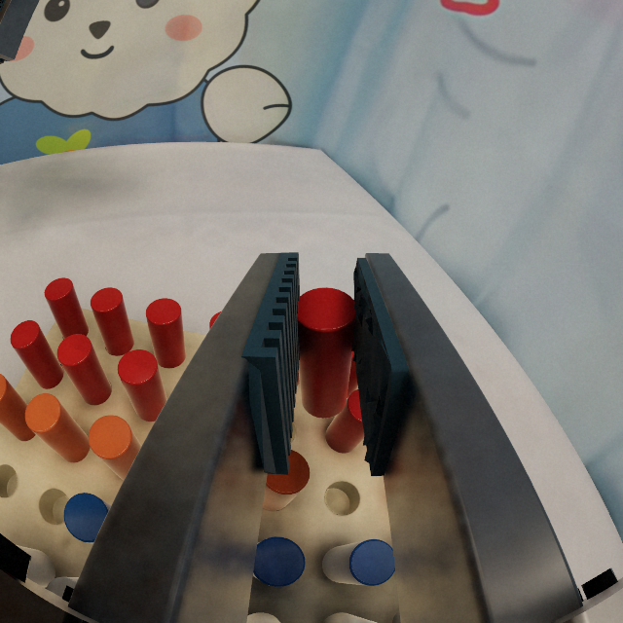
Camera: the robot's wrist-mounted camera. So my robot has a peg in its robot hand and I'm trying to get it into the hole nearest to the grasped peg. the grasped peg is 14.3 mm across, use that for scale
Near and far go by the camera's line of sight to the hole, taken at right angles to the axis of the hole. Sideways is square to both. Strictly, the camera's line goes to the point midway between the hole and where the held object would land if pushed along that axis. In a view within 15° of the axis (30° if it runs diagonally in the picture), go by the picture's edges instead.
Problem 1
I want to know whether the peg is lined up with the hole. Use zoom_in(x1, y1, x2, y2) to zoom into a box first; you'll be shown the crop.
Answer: zoom_in(170, 260, 430, 520)
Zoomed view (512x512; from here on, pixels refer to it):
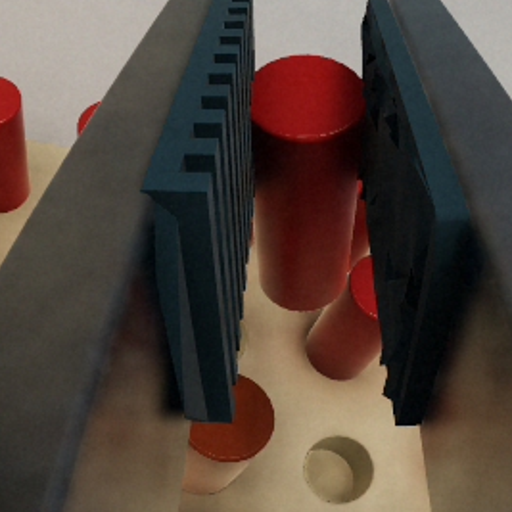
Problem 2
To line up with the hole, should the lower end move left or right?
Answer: Left
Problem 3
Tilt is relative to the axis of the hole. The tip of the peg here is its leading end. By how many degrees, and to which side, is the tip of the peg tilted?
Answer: 14° to the right
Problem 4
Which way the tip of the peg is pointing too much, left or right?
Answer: It points too much to the right.
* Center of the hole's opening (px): [214, 334]
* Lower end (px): [302, 274]
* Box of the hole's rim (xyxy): [179, 304, 247, 366]
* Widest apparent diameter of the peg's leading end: 89 px
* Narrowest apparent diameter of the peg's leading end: 75 px
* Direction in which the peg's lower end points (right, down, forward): [0.02, 0.72, 0.69]
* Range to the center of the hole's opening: 13.0 cm
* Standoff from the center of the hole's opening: 32.2 mm
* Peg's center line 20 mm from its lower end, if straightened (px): [340, 203]
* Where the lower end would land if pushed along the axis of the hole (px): [261, 349]
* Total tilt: 14 degrees
